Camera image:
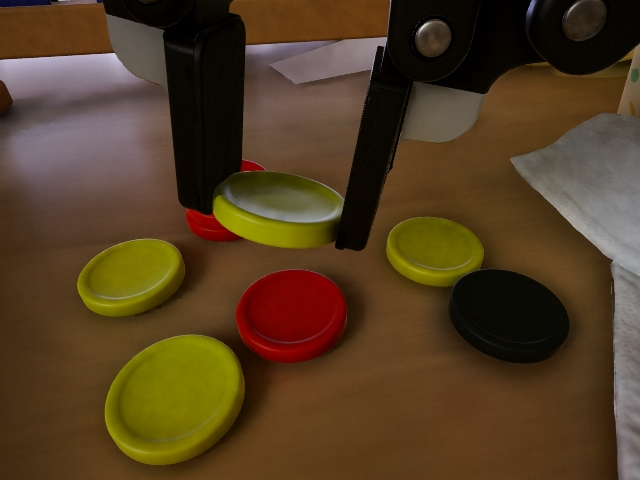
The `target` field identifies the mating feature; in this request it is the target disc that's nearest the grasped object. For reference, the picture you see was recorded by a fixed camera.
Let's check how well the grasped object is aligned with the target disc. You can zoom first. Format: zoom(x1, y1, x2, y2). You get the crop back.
zoom(150, 80, 460, 390)
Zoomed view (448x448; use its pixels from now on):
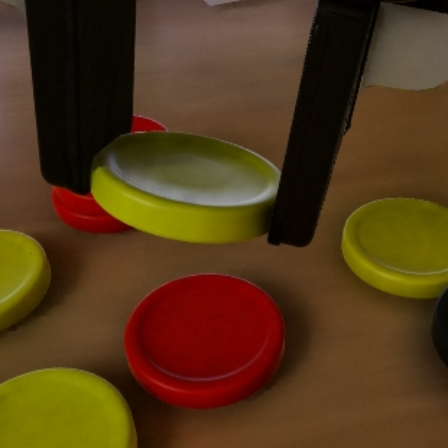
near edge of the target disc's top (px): (211, 392)
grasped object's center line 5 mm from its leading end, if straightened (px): (186, 171)
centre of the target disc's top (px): (204, 325)

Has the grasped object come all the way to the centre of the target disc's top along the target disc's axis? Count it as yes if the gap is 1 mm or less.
no
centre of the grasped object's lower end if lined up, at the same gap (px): (193, 196)
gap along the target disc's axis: 31 mm
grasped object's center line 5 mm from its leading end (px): (193, 169)
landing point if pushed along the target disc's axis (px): (200, 326)

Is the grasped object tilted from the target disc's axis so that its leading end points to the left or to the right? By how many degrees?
left, 13.3°
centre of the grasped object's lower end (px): (188, 196)

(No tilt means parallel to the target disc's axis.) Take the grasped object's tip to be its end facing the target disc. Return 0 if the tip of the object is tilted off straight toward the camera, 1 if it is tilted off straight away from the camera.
0

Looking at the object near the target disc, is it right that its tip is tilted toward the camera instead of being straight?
Yes

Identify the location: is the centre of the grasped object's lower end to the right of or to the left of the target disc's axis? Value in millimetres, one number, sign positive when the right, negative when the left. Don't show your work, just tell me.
-1
